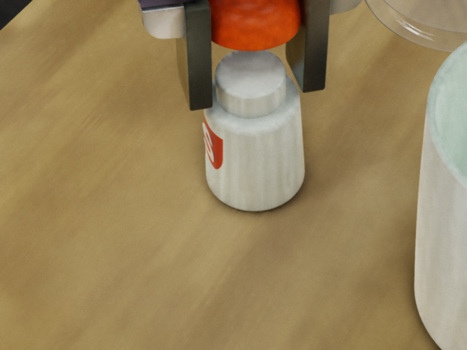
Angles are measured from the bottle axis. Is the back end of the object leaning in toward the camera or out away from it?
away
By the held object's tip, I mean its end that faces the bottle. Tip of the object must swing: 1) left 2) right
2
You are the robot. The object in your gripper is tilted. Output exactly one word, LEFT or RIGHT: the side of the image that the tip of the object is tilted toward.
LEFT
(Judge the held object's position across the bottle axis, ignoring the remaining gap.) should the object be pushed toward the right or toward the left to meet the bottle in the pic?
toward the left
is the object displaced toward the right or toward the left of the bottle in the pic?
toward the right
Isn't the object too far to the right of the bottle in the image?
Yes
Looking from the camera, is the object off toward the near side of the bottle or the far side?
Far side
